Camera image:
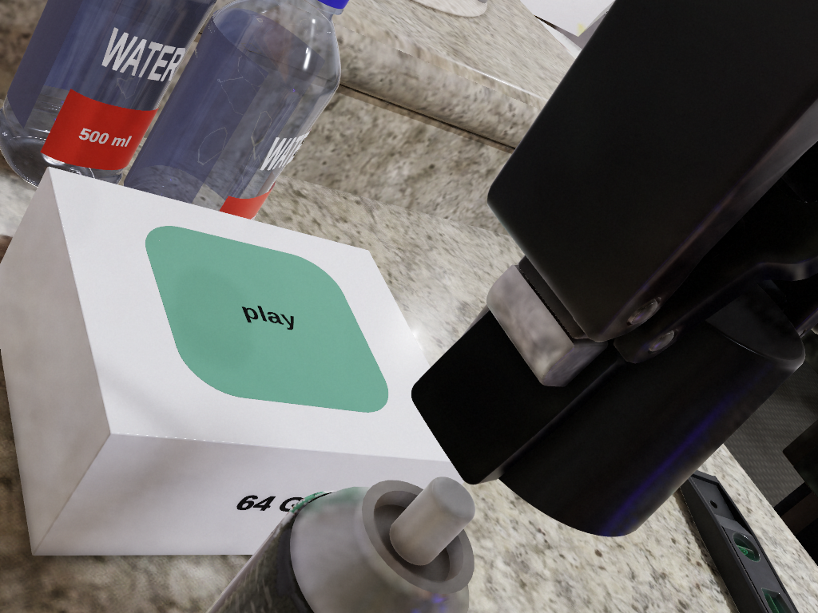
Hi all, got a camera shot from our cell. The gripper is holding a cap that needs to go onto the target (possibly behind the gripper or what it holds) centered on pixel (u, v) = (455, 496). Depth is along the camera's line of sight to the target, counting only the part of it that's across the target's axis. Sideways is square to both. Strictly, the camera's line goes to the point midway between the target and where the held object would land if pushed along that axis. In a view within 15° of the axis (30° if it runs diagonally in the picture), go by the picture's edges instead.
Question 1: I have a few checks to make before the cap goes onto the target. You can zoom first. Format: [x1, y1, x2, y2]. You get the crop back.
[410, 273, 750, 613]
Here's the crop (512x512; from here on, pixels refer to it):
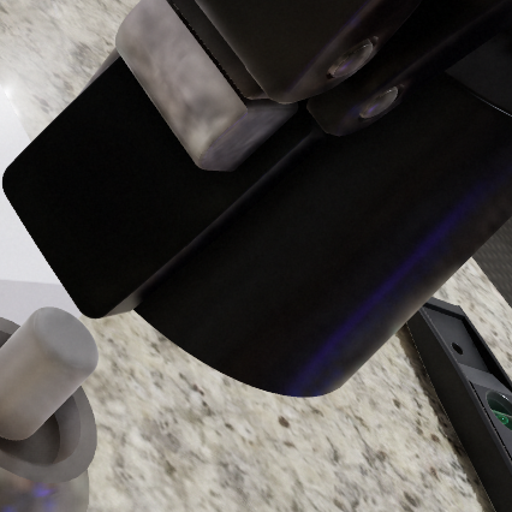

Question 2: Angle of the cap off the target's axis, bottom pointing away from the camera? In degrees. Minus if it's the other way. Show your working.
If it were straight, the cap would be seen about 62° from end-on
It's seen about 63° from end-on
Its upper end leans 63 - 62 = 1° away from the camera, so its bottom points towards the camera
So: -1

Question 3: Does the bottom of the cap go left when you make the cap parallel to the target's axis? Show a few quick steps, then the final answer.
Bottom at [201, 244]
10 mm back along its center line: [245, 193]
If it were straight, that would be at [248, 196]
The difference has a component of 3.7 px left
At about 7.68 px/mm, that's 3.7 / 7.68 = 0.5 mm
Its upper end leans asin(0.5 / 10) = 3° that way, so its bottom points right
So: yes
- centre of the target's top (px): [68, 336]
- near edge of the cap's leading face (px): [137, 315]
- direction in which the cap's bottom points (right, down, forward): [-0.52, 0.73, 0.43]
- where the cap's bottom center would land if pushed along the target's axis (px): [97, 352]
